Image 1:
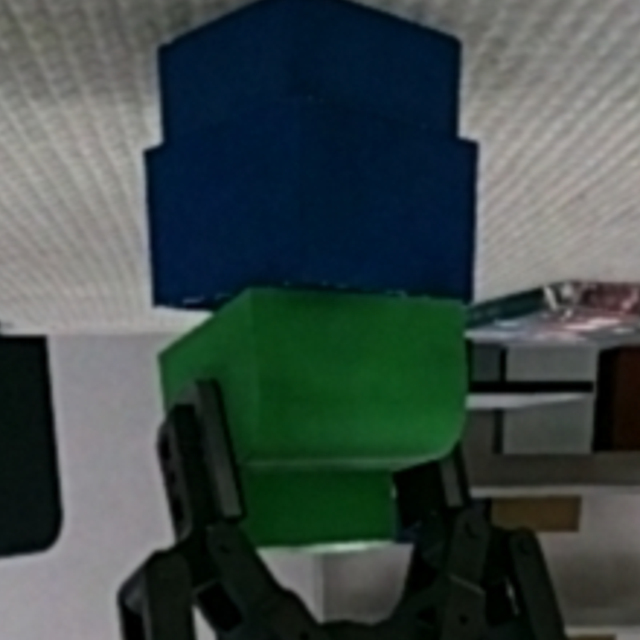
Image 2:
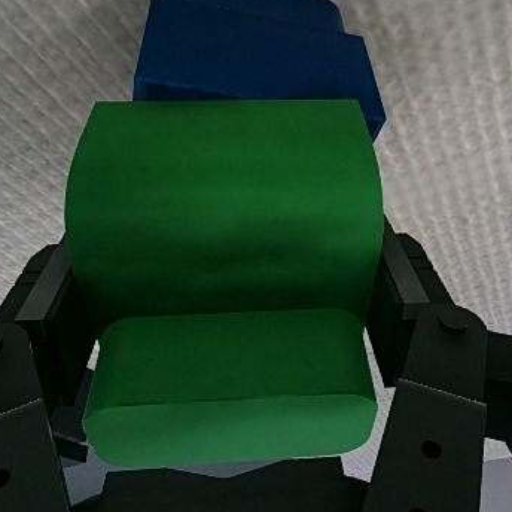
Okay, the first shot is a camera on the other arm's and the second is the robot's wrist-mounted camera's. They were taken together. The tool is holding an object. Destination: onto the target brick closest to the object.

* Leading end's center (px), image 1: (304, 328)
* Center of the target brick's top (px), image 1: (311, 304)
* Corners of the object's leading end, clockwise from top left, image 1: (156, 354), (250, 286), (464, 300), (344, 359)
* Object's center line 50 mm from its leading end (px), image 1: (321, 518)
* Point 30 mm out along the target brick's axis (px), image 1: (313, 423)
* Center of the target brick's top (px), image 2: (242, 182)
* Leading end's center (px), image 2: (233, 198)
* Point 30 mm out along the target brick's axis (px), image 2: (243, 273)
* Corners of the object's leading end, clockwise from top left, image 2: (94, 101), (358, 98), (335, 269), (136, 277)
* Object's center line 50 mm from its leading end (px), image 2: (231, 361)
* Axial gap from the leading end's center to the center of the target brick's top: 5.8 mm
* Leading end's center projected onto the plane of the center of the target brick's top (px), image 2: (233, 182)
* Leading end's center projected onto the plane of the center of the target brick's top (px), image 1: (303, 304)

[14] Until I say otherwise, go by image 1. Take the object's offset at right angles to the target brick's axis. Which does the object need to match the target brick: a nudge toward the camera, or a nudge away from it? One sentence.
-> It needs a nudge away from the camera.

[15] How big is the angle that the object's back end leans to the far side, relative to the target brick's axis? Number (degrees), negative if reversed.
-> -8

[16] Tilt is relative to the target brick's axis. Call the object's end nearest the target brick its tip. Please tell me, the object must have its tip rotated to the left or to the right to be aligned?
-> To the right.

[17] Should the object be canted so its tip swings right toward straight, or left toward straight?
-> Right

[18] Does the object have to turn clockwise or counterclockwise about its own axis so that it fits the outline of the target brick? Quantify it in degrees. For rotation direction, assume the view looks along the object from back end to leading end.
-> Clockwise, 13 degrees
